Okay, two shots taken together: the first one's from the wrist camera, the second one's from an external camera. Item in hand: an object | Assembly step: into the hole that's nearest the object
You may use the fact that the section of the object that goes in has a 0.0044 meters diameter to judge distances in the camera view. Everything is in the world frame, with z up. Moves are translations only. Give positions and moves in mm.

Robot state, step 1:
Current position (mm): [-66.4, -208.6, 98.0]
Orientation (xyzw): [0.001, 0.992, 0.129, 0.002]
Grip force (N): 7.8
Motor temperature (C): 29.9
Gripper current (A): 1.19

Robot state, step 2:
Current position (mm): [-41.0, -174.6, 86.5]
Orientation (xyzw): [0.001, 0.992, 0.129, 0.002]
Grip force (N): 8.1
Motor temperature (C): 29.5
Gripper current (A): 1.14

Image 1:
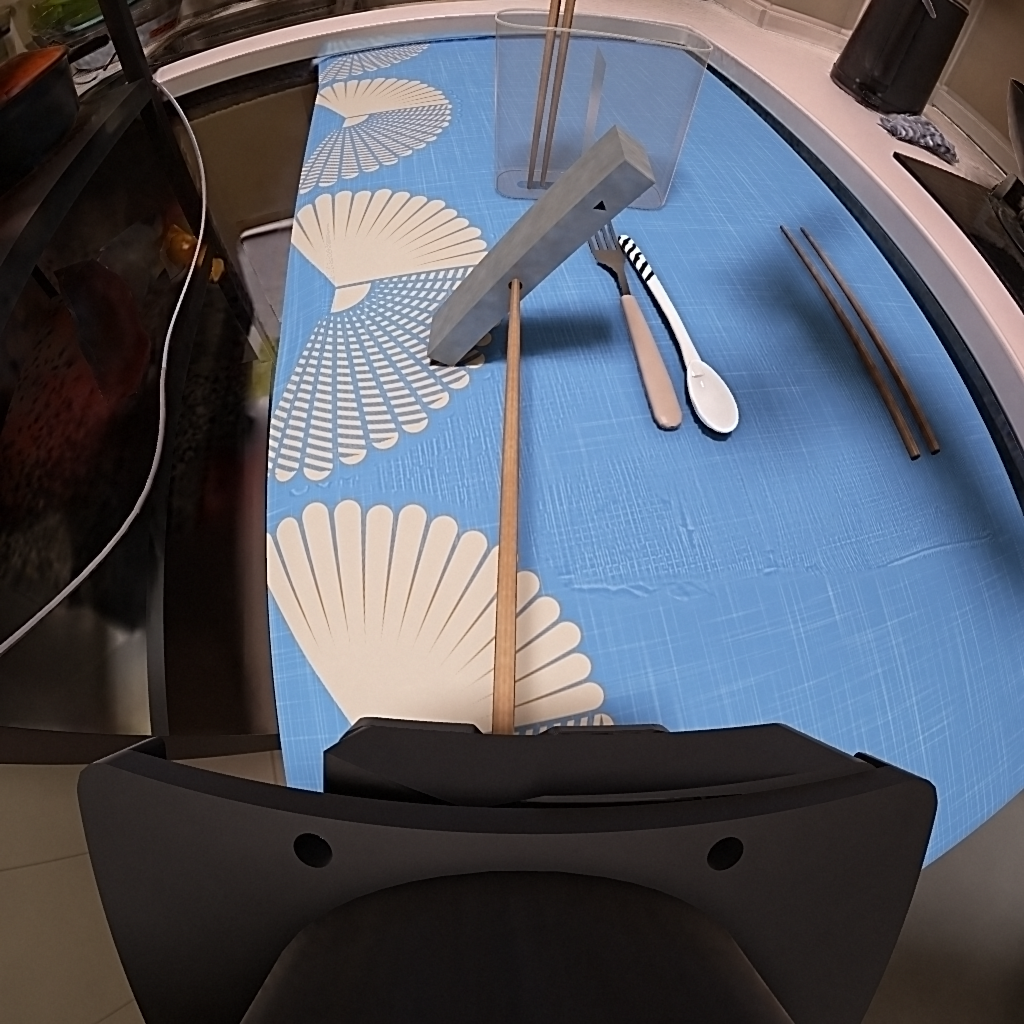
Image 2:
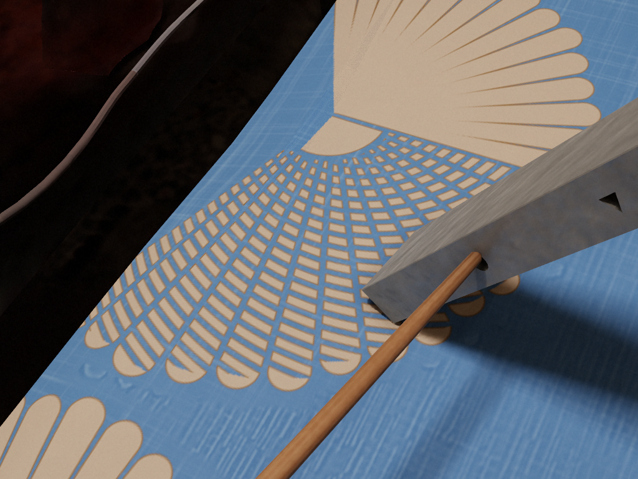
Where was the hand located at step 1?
[-66.4, -208.6, 98.0]
